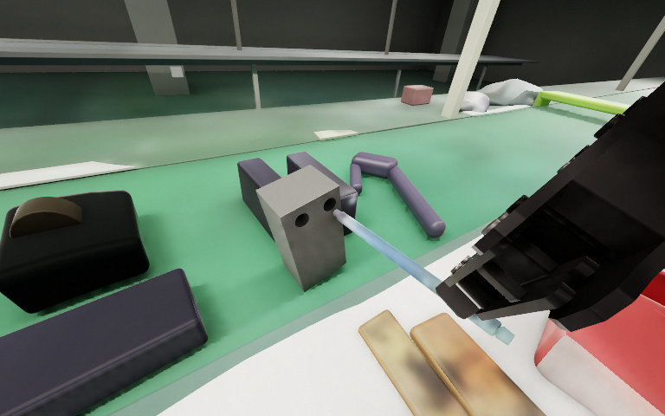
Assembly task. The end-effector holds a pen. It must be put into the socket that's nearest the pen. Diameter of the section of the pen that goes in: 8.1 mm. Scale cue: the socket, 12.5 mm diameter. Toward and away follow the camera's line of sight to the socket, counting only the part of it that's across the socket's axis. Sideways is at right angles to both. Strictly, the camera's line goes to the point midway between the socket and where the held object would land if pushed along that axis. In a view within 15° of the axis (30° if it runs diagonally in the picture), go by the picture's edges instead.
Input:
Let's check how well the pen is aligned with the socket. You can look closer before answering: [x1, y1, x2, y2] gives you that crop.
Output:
[270, 170, 370, 270]
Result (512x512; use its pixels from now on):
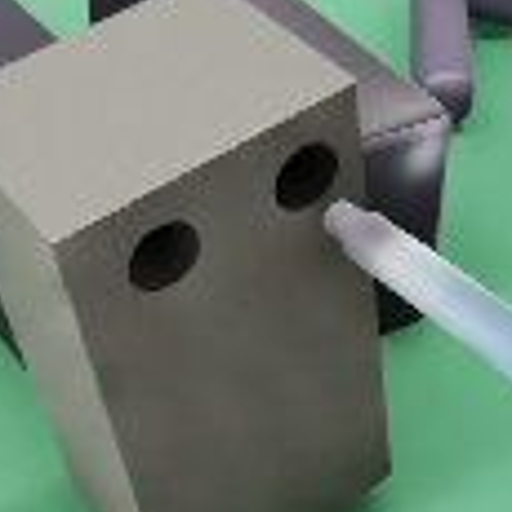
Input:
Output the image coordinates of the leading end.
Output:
[337, 216]
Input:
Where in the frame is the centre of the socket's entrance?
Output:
[306, 177]
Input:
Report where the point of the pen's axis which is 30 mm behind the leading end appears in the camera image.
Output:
[463, 307]
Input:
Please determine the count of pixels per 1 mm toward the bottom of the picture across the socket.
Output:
6.4
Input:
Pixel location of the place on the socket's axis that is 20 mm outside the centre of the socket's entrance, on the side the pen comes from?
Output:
[387, 243]
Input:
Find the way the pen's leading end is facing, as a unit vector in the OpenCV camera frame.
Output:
[-0.59, -0.42, 0.69]
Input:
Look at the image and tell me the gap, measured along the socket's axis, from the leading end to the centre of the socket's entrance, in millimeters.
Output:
4 mm
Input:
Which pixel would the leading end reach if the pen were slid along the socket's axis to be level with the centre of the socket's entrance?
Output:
[321, 202]
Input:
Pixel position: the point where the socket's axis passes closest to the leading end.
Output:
[323, 190]
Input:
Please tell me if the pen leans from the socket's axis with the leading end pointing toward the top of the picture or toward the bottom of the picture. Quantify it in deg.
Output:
Down, 3°
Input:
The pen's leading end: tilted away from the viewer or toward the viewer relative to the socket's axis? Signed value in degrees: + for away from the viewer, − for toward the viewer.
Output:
5
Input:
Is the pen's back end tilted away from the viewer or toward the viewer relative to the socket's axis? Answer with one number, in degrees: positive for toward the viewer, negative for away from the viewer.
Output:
5
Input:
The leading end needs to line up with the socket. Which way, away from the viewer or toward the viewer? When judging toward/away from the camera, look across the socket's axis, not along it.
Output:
Toward
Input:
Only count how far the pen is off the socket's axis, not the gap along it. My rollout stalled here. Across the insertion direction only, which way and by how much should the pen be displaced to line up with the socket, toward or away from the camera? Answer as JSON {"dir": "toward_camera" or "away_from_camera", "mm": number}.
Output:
{"dir": "toward_camera", "mm": 7}
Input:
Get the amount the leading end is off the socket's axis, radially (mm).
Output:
7 mm
